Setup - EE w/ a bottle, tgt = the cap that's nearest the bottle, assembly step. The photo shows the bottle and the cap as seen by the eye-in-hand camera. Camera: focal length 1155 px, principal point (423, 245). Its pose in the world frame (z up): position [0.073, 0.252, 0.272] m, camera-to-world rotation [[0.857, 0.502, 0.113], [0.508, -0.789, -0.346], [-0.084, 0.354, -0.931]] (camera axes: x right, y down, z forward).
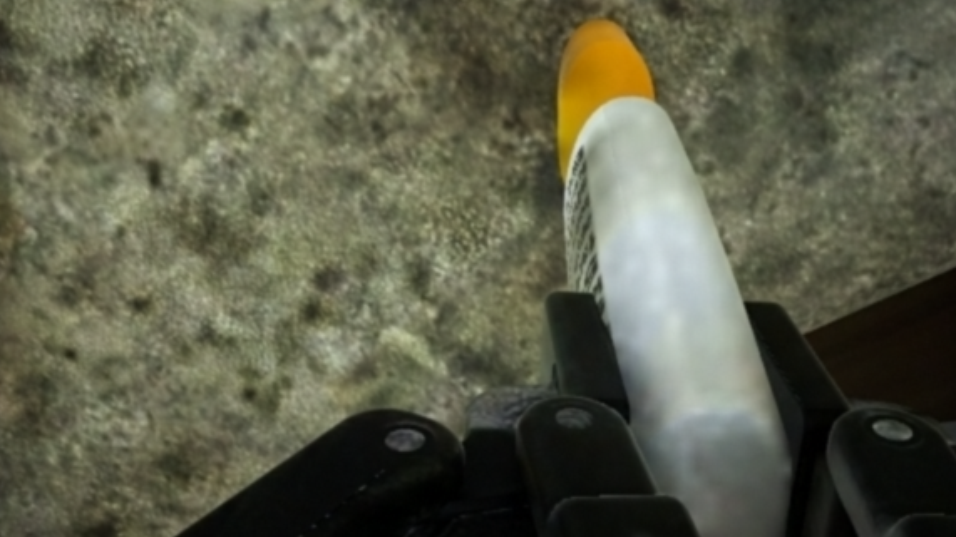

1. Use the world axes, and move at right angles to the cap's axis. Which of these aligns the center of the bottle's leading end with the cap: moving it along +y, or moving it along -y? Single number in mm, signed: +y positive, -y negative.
1
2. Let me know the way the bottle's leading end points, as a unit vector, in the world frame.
[-0.15, 0.16, -0.98]
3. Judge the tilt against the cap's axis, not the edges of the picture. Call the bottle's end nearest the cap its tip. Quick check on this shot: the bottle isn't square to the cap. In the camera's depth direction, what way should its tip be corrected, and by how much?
Away from the camera, 12.7°
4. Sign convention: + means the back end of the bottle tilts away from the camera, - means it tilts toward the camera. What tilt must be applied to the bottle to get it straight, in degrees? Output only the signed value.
-12.7
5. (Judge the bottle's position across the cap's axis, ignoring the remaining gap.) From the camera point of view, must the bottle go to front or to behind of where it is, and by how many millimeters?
To front, 2 mm
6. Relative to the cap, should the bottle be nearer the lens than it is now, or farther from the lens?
Nearer
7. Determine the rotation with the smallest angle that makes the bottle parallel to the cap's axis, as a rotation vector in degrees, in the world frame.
[-9, -9, 0]
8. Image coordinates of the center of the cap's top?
(606, 132)
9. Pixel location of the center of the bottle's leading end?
(620, 193)
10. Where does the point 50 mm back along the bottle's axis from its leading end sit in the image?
(660, 369)
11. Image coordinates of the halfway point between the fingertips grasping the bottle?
(657, 353)
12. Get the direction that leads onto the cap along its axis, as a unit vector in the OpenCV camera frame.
[0.08, -0.35, 0.93]
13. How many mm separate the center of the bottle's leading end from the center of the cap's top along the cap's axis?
36 mm
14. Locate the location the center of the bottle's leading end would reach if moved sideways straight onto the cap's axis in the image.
(619, 185)
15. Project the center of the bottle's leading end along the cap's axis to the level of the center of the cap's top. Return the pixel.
(608, 140)
